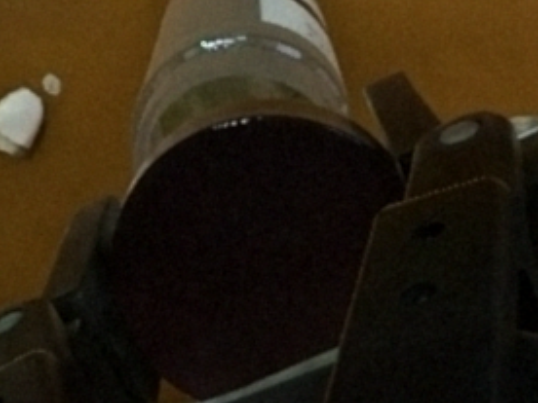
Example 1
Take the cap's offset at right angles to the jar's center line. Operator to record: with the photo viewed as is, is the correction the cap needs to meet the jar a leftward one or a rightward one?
Leftward

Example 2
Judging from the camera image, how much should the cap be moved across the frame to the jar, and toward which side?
4 mm toward the left

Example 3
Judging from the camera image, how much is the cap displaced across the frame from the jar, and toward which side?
4 mm toward the right

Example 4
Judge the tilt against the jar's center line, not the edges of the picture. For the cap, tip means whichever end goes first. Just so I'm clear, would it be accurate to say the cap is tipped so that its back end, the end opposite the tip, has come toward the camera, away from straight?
Yes

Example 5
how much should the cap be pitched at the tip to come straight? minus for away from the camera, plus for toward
+9°

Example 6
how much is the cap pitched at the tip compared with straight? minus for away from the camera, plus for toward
-9°
